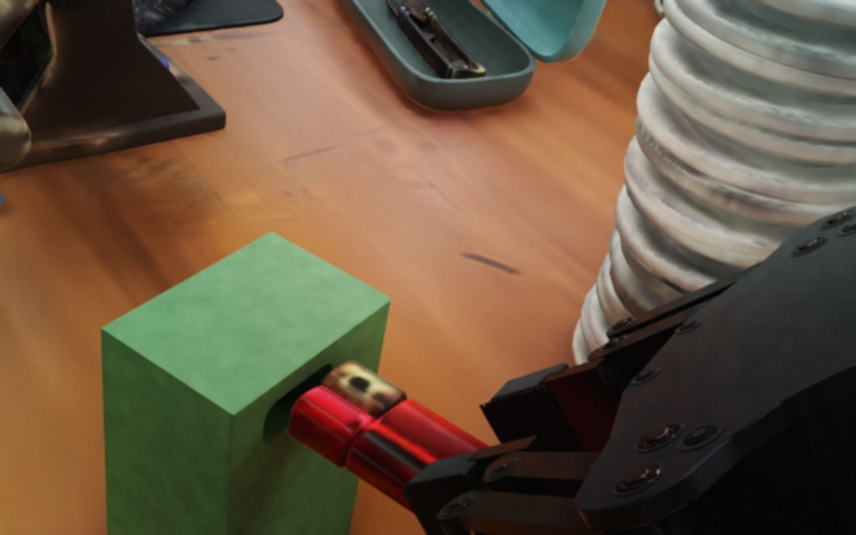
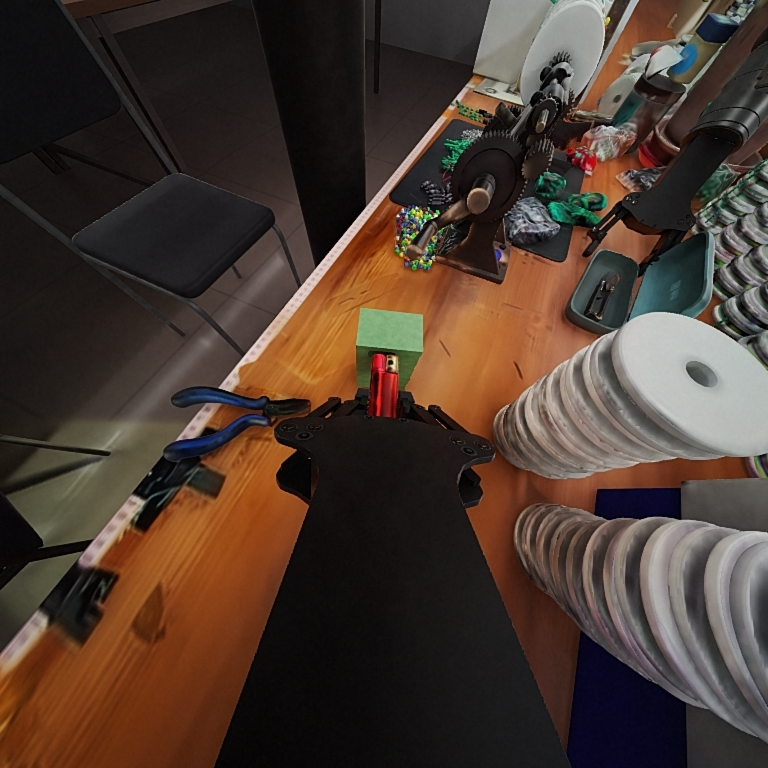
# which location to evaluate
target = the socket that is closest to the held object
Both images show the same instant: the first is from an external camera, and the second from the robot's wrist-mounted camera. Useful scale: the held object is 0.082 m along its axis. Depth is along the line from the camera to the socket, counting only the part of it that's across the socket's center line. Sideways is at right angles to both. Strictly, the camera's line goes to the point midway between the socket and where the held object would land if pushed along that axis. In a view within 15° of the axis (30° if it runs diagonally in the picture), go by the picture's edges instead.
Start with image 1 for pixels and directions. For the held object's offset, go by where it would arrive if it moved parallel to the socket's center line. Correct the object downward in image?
Yes
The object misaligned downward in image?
No
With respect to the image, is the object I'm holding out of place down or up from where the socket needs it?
up
